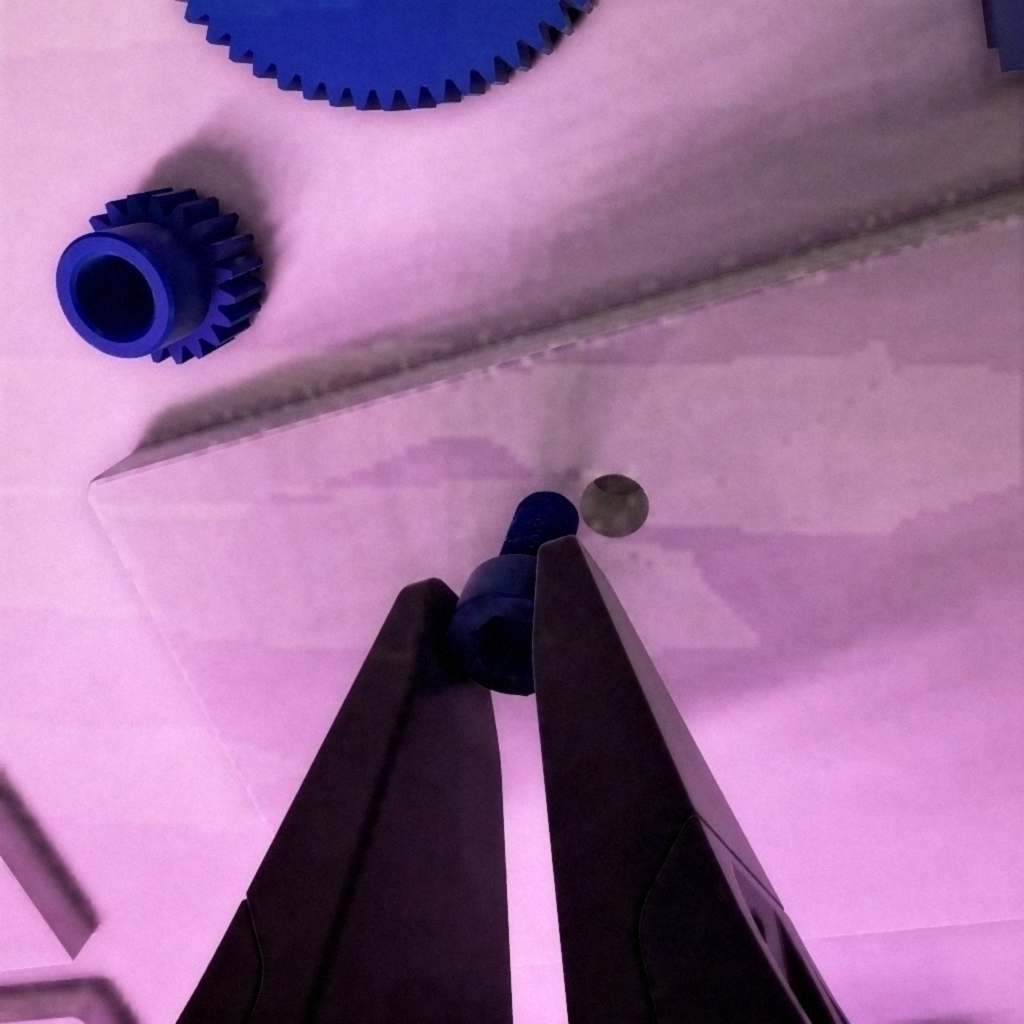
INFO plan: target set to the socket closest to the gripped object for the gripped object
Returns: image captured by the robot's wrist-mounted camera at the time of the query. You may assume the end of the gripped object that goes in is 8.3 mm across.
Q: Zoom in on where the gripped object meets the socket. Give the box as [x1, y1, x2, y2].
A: [370, 410, 680, 720]
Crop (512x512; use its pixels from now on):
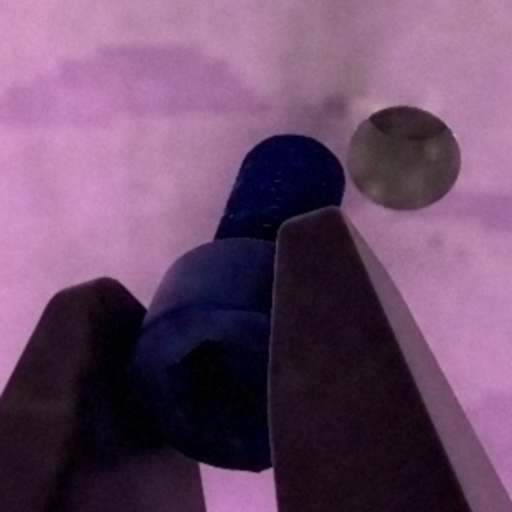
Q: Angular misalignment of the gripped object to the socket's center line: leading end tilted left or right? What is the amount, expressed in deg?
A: right, 1 degree
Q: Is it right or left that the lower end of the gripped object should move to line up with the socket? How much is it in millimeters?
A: right, 8.2 mm
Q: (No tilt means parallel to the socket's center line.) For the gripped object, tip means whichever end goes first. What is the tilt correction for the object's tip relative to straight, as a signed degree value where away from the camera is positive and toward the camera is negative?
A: +2°
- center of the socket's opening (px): x=403, y=159
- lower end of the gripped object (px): x=293, y=178
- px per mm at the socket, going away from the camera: 11.3
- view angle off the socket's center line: 24 degrees
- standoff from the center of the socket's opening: 5.3 mm
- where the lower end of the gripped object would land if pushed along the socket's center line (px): x=301, y=150
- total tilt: 3 degrees
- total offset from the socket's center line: 8.3 mm
